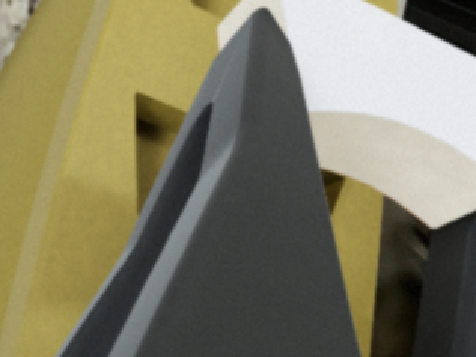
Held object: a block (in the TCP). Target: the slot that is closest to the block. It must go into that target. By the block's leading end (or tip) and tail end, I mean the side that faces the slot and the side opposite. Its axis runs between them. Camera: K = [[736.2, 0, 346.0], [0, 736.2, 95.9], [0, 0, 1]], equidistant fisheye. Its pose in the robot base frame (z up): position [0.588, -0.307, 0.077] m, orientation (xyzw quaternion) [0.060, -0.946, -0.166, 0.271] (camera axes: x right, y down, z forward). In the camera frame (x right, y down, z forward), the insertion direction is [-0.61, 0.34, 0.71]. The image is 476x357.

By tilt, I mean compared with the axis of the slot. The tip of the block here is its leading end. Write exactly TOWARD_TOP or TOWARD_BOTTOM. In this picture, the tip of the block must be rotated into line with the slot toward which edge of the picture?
TOWARD_TOP

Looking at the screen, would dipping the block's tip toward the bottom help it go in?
No

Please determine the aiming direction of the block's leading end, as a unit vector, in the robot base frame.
[0.09, 0.71, -0.70]

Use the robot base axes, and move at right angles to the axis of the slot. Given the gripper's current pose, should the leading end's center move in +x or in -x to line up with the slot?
-x

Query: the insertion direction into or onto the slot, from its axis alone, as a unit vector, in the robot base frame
[0.13, 0.65, -0.75]

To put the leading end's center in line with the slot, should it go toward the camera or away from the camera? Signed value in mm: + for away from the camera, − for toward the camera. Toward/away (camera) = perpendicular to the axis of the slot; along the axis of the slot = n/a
6.1
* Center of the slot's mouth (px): (237, 192)
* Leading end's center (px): (346, 138)
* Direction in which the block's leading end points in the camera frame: [-0.56, 0.42, 0.71]
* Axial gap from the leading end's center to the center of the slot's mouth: 43.0 mm
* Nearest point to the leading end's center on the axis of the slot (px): (371, 126)
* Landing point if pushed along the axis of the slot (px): (215, 203)
